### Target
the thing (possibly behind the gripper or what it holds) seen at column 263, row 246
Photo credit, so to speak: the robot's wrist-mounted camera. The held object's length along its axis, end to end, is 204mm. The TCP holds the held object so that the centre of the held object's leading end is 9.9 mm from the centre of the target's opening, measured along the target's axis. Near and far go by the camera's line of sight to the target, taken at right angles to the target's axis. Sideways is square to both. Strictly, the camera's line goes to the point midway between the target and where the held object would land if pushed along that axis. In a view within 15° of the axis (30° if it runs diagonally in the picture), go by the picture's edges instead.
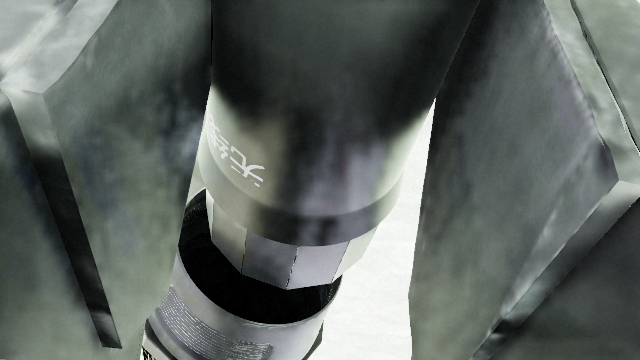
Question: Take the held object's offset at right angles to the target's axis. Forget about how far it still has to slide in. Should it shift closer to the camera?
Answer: Yes
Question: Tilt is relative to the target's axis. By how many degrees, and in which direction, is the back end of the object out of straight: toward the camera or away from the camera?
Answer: 10.8°, toward the camera
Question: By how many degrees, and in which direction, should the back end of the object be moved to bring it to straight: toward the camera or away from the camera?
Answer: 10.8°, away from the camera
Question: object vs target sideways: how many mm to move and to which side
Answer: 2 mm, left
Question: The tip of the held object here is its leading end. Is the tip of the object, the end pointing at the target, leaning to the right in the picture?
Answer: Yes
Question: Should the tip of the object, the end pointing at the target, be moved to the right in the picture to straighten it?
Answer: No
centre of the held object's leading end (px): (290, 213)
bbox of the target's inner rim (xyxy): [177, 179, 342, 325]
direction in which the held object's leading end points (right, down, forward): [-0.16, 0.58, 0.80]
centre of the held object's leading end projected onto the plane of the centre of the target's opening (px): (276, 237)
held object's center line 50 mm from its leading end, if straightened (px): (393, 36)
